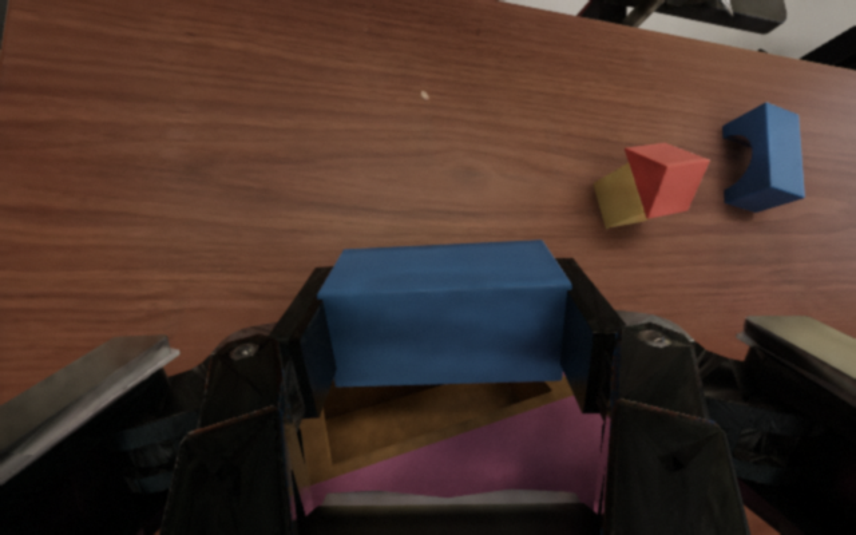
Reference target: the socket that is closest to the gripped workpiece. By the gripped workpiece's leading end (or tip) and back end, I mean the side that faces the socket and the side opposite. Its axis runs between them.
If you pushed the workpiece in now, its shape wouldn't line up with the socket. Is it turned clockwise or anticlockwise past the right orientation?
It's turned clockwise past it.

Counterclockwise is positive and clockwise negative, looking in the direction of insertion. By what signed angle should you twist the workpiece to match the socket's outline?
+22°

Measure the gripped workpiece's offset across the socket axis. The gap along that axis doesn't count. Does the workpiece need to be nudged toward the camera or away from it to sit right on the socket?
Toward it

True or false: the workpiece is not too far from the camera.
False

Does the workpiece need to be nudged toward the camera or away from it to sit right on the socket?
Toward it

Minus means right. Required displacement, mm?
5.4 mm

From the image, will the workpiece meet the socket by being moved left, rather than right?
Yes
